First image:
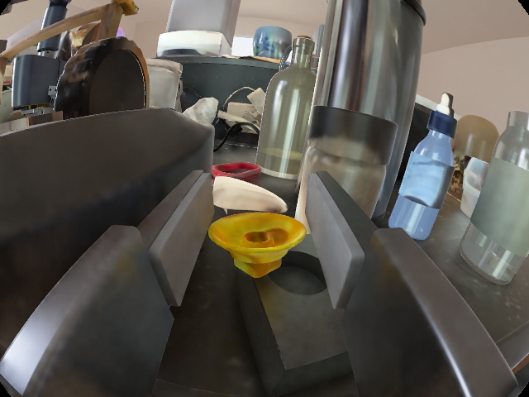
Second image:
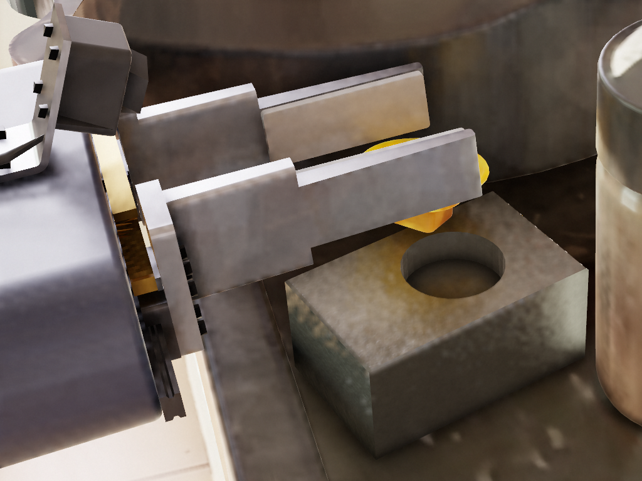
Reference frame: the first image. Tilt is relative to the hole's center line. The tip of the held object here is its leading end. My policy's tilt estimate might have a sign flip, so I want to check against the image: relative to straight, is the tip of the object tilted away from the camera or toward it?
The tip is tilted toward the camera.

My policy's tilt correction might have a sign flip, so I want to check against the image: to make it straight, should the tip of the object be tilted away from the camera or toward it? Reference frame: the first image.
The tip should be tilted away from the camera.

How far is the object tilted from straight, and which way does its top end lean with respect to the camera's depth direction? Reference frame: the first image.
7 degrees, top end away from the camera

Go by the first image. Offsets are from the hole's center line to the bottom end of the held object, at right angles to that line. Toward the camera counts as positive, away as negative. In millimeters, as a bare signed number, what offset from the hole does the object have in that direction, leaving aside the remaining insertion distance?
7

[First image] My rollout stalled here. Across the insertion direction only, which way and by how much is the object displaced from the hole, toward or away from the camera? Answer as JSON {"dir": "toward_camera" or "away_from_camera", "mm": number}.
{"dir": "toward_camera", "mm": 7}

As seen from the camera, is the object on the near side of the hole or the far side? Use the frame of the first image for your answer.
near

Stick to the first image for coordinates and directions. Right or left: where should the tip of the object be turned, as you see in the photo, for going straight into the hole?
left

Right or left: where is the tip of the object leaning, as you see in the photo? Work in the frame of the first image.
right

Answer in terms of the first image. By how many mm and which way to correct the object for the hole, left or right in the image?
18 mm right

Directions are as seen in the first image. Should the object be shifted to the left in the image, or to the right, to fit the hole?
It should be shifted to the right.

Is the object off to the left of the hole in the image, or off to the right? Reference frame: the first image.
It's off to the left.
